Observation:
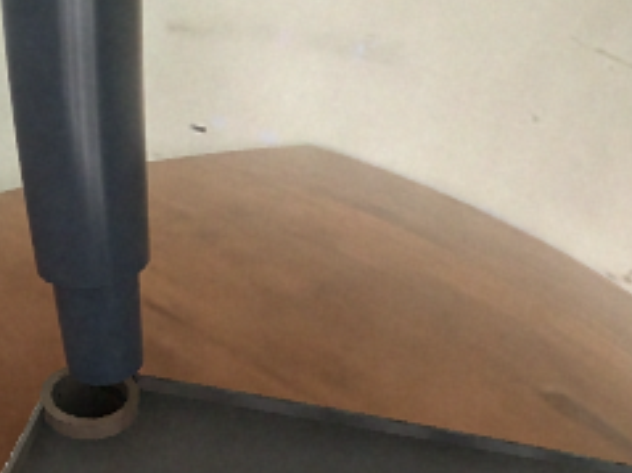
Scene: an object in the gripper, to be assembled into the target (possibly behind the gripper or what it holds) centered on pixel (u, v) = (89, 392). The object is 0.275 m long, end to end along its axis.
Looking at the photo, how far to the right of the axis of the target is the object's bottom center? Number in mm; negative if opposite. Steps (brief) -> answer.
Bottom at [105, 359], target at [89, 392]
Gap along the axis ≈ 6.4 mm
Pushed straight in, it lands at [104, 389]
Its miss has a component of 14.9 px to the right
Scale that way ≈ 5.95 px/mm
Offset = 14.9 / 5.95 = 2.5 mm
So: 2.5
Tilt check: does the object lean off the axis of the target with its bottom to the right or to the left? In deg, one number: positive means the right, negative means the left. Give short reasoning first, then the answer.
Bottom at [105, 359]
30 mm back along its center line: [84, 177]
If it were straight, that would be at [112, 173]
The difference has a component of 27.6 px to the left
At about 7.8 px/mm, that's 27.6 / 7.8 = 3.5 mm
Its top leans asin(3.5 / 30) = 7° that way, so its bottom points to the right
So: 7
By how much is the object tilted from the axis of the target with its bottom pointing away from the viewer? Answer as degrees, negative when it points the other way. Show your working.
If it were straight, the object would be seen about 54° from end-on
It's seen about 51° from end-on
Its top leans 54 - 51 = 3° toward the viewer, so its bottom points away from the viewer
So: 3
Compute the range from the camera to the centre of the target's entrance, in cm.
8.3 cm
